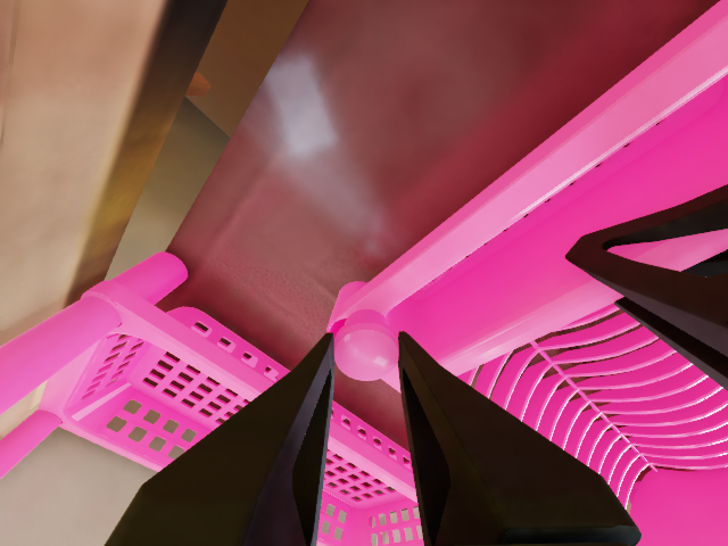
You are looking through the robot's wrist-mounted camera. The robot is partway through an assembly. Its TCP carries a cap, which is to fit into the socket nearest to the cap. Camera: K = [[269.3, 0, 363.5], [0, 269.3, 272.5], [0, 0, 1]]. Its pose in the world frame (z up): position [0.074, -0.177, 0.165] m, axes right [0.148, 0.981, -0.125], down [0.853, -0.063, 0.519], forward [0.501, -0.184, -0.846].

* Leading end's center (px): [366, 328]
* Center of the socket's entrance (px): [351, 335]
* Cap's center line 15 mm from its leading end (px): [366, 348]
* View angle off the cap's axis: 35°
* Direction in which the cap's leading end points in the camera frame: [0.01, -0.39, 0.92]
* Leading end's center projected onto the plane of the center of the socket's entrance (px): [367, 321]
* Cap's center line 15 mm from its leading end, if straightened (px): [362, 352]

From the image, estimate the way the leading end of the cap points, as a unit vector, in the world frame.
[0.13, -0.14, -0.98]

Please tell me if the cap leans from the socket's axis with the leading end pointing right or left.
Left

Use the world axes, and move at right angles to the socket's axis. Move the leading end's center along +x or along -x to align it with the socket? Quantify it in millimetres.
9.7 mm +x

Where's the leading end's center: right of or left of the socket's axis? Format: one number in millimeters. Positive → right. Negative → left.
6.5

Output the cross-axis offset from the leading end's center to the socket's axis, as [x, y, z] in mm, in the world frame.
[9.7, -9.9, 0.0]

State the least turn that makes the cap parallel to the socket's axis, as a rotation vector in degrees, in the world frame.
[8, 7, 0]

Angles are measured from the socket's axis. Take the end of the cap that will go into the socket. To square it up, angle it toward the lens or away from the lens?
Toward the lens

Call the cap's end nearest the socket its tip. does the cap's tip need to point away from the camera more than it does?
no

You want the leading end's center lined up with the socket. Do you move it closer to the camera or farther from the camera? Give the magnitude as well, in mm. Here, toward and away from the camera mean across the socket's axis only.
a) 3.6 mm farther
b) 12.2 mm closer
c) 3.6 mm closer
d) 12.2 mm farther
d
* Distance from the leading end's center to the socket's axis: 13.9 mm
